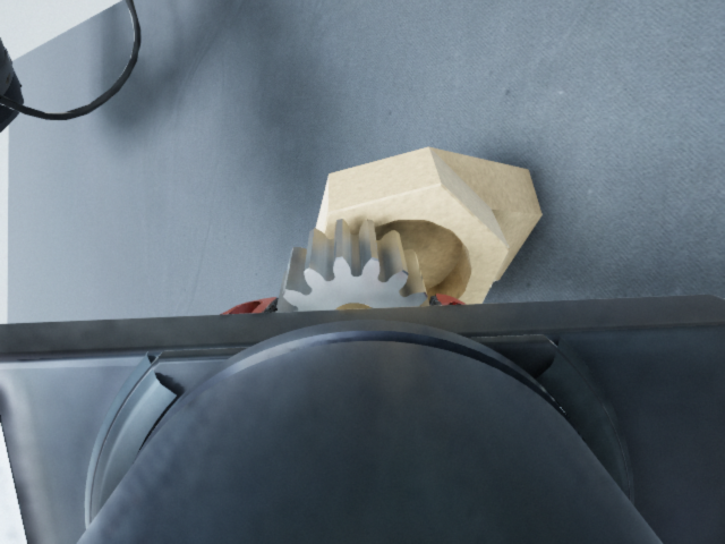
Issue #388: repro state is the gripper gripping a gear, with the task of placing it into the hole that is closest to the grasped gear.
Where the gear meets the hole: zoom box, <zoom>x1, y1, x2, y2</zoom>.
<zoom>70, 30, 510, 470</zoom>
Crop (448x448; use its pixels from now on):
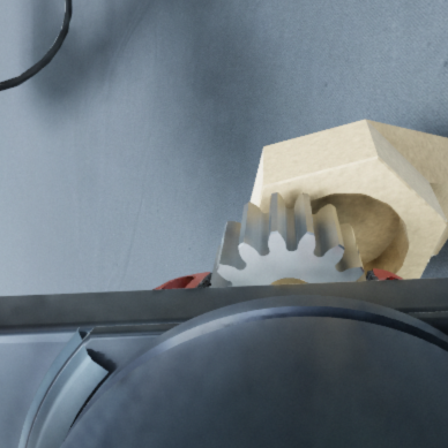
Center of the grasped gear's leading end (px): [287, 255]
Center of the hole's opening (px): [341, 250]
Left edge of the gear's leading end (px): [218, 263]
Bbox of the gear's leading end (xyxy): [218, 191, 357, 312]
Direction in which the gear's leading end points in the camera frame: [-0.03, -0.48, 0.88]
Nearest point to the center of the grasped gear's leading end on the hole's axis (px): [344, 265]
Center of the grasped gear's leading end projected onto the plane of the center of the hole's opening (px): [287, 240]

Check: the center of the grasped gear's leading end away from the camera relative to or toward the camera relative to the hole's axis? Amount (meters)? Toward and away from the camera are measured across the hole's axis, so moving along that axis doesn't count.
Toward, 0.0063 m

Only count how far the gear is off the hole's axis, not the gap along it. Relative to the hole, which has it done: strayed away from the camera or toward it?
toward

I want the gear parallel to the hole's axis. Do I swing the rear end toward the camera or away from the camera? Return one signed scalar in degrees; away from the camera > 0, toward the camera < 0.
9

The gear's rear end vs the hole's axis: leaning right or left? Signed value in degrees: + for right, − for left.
1

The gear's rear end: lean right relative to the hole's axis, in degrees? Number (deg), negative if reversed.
1
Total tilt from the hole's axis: 9°
